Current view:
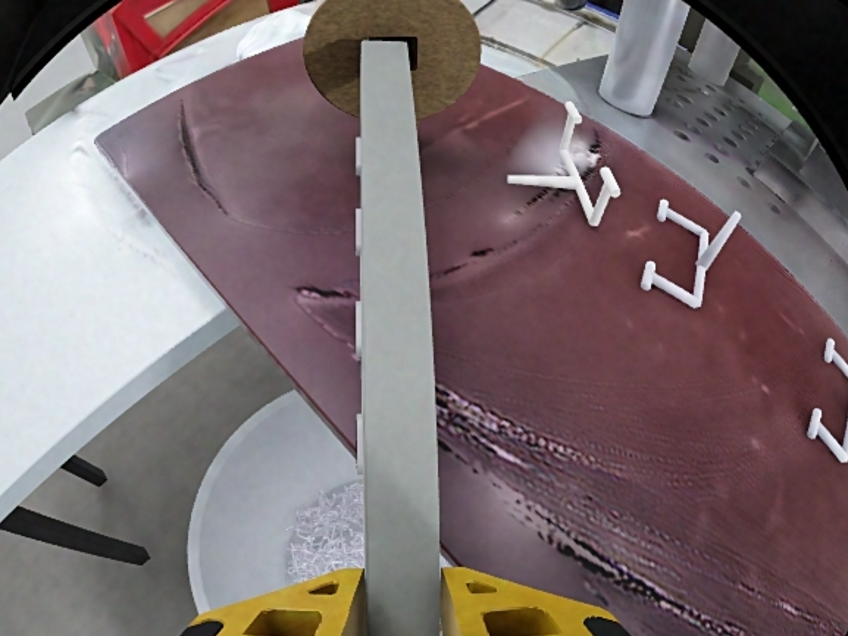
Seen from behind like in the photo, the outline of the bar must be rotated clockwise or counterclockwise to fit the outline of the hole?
counterclockwise
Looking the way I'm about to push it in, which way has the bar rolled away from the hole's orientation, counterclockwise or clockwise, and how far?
Clockwise, 4.6°.
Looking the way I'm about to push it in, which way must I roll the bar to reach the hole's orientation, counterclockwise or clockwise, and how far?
Counterclockwise, 4.6°.
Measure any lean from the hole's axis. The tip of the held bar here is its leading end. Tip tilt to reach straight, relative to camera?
12.8° away from the camera.
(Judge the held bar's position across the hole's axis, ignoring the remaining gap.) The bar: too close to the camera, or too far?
Too close
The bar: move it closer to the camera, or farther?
Farther
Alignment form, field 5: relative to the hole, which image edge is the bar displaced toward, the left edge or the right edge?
Left edge
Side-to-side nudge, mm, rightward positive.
3.3 mm
